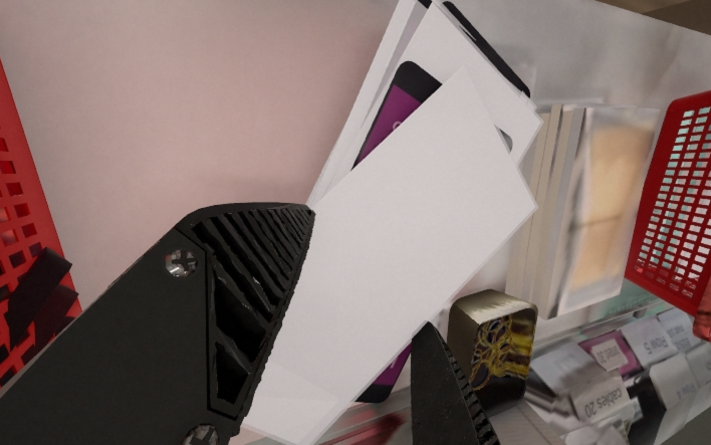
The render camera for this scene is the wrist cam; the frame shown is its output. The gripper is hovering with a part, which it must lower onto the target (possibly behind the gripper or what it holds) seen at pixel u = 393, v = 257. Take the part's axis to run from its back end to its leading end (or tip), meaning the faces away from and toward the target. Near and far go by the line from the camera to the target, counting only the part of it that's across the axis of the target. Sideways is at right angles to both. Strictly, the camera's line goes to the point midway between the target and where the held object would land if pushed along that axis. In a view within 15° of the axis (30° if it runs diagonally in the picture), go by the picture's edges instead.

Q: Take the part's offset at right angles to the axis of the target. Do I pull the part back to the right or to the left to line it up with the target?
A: right
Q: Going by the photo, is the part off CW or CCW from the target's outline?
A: It's off 22° CW.
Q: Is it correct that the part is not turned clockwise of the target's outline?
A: No
